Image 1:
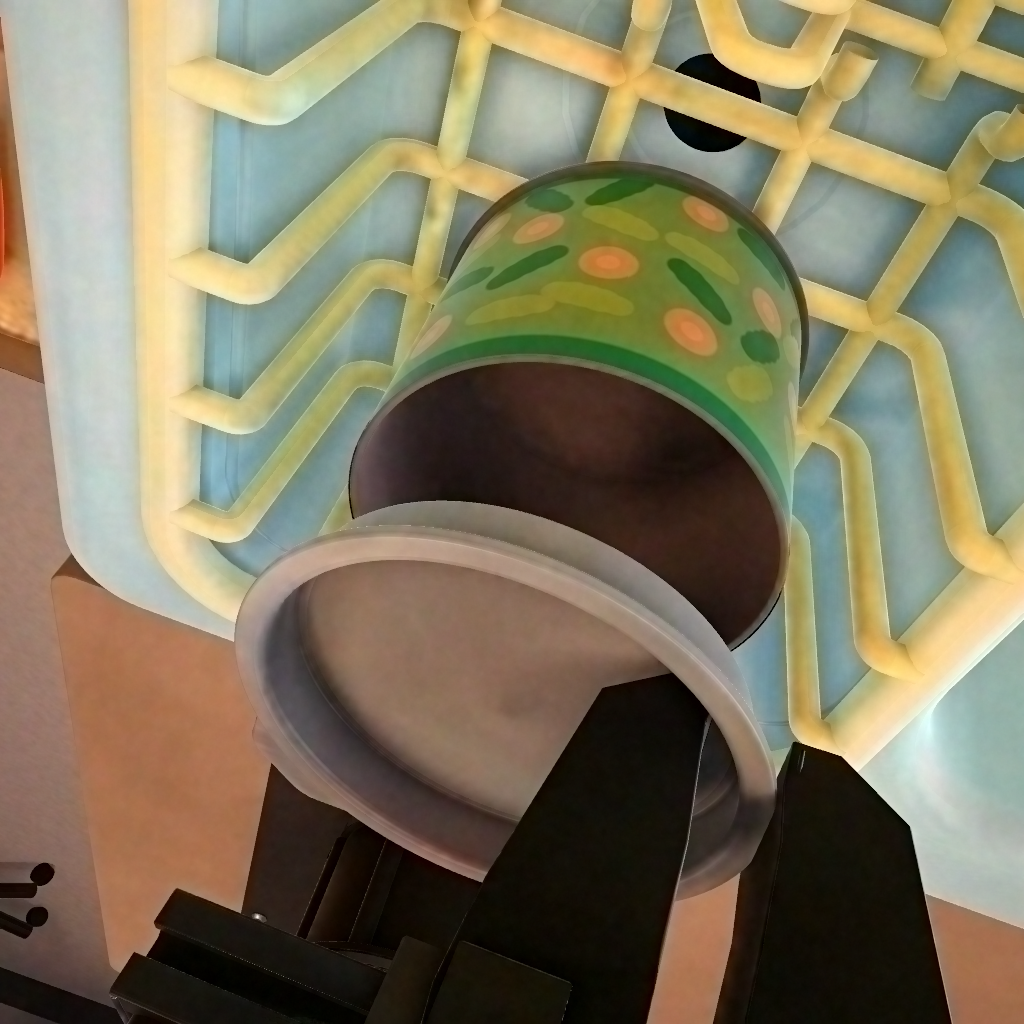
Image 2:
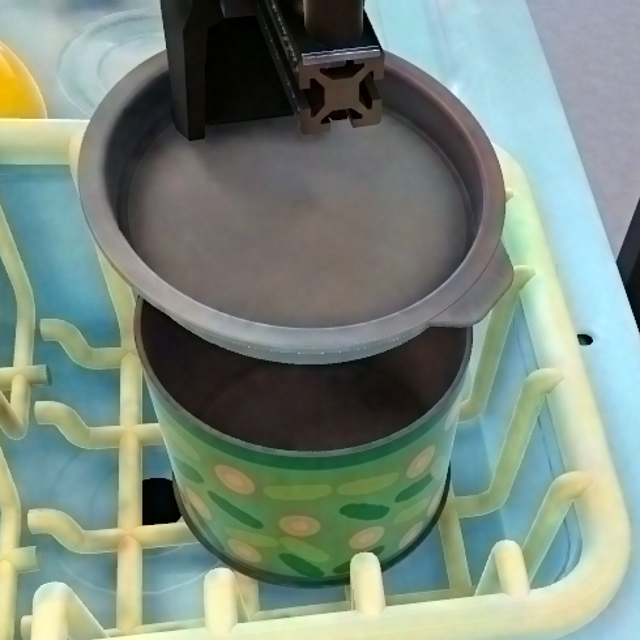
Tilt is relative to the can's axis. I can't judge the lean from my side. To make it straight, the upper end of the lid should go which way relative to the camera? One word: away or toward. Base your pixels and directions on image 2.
away
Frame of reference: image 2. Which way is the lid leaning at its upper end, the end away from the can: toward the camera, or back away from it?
Toward the camera
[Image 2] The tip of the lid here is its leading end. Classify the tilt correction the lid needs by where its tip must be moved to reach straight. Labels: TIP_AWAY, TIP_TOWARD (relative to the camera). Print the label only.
TIP_TOWARD
